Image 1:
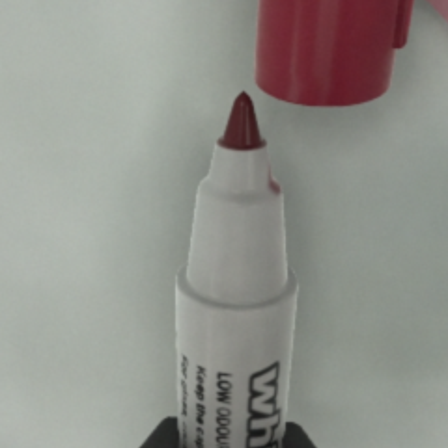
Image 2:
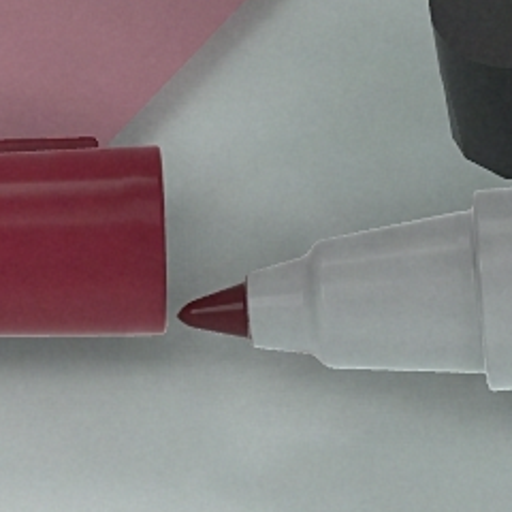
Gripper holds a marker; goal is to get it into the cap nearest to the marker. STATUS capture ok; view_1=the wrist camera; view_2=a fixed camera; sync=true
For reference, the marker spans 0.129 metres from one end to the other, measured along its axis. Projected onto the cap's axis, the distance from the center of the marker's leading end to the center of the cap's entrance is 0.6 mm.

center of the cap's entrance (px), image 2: [163, 240]
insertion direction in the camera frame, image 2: [-1.00, 0.03, -0.05]
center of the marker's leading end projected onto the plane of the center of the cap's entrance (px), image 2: [167, 316]
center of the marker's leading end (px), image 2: [175, 316]
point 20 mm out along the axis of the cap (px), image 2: [405, 232]
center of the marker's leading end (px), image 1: [243, 90]
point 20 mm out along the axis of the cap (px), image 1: [306, 227]
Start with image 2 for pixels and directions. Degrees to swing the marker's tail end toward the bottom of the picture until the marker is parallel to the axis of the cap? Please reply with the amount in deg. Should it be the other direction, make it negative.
3
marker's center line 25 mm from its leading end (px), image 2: [480, 291]
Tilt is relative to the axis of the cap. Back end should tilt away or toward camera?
away
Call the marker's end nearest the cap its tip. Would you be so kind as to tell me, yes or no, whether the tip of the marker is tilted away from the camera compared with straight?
Yes
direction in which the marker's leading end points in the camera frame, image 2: [-1.00, 0.08, 0.04]
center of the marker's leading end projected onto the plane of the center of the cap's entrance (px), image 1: [243, 84]
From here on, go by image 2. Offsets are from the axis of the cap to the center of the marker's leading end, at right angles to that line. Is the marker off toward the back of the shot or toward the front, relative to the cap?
Toward the front
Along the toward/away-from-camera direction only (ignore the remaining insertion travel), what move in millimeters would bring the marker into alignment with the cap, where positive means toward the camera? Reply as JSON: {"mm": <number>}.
{"mm": -6}
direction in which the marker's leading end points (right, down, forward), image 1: [0.00, -0.85, -0.53]
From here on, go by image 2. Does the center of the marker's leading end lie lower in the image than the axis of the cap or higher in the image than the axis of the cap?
lower
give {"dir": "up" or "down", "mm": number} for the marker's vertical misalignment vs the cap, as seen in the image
{"dir": "down", "mm": 6}
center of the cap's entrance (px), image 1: [321, 80]
